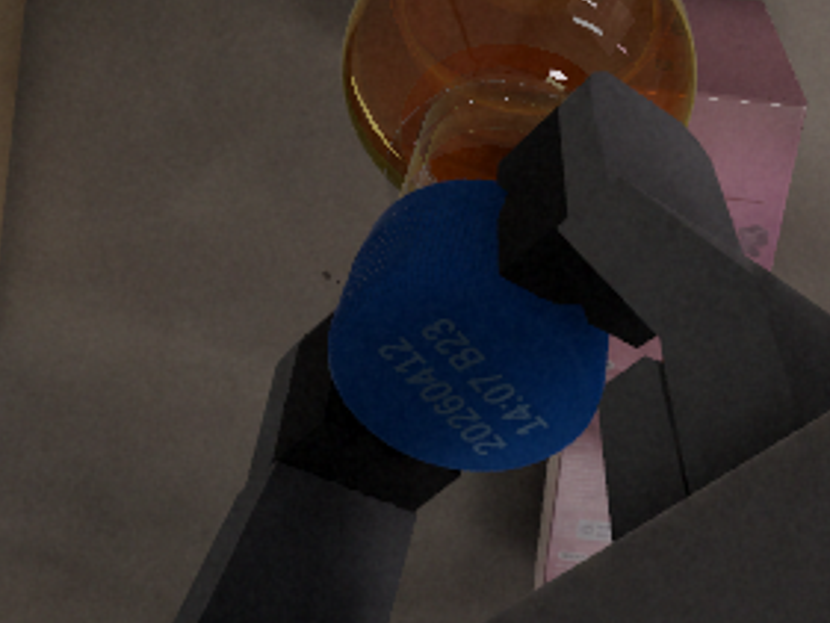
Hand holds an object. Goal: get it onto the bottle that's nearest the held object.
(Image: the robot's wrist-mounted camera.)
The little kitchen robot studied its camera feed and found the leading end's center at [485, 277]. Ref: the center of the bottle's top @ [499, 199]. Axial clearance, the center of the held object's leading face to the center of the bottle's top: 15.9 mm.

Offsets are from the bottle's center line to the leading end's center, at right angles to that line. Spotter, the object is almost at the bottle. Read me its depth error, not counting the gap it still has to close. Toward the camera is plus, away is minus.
+1.9 mm
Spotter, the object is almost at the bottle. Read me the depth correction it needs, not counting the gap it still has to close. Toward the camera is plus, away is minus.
-1.9 mm
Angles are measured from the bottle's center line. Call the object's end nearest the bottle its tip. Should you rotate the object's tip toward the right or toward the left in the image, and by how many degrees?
Toward the left, 3°
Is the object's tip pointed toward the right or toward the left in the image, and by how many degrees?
Toward the right, 3°
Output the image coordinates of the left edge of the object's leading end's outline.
[364, 254]
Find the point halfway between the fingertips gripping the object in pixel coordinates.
[479, 237]
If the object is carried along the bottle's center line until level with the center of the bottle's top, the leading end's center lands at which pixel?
[499, 187]
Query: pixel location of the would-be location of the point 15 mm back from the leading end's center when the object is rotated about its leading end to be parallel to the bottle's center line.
[468, 392]
